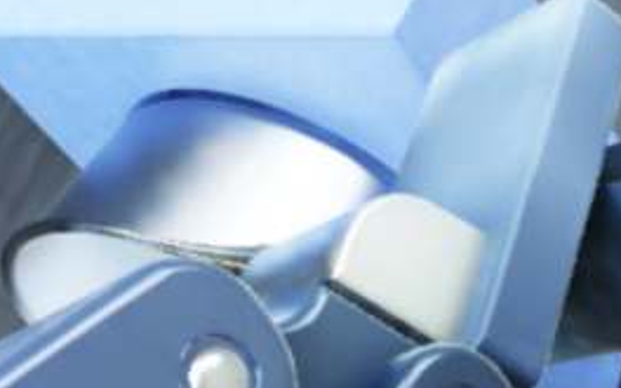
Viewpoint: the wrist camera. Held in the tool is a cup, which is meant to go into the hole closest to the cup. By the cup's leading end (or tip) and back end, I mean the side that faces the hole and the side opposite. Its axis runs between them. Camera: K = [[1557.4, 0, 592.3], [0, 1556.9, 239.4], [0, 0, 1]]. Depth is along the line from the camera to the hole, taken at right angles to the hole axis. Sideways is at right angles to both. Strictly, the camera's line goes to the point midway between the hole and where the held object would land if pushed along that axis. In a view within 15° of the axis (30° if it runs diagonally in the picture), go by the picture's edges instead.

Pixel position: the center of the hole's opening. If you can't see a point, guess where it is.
(304, 224)
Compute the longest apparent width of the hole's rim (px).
407
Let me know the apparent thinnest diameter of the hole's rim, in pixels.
169
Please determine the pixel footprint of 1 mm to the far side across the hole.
3.0
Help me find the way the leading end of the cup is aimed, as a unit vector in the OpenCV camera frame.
[0.36, -0.77, 0.52]
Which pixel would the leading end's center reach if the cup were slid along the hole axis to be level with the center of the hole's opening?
(304, 213)
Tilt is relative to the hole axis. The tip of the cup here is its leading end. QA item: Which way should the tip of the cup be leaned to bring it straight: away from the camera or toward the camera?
The tip should be leaned 2° toward the camera.
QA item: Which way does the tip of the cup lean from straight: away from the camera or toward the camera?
The tip leans 2° away from the camera.
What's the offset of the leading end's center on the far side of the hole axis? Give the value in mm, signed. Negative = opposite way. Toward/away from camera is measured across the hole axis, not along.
-3.0
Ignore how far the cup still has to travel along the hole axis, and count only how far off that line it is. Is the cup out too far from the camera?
No
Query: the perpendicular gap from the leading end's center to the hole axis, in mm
3.1
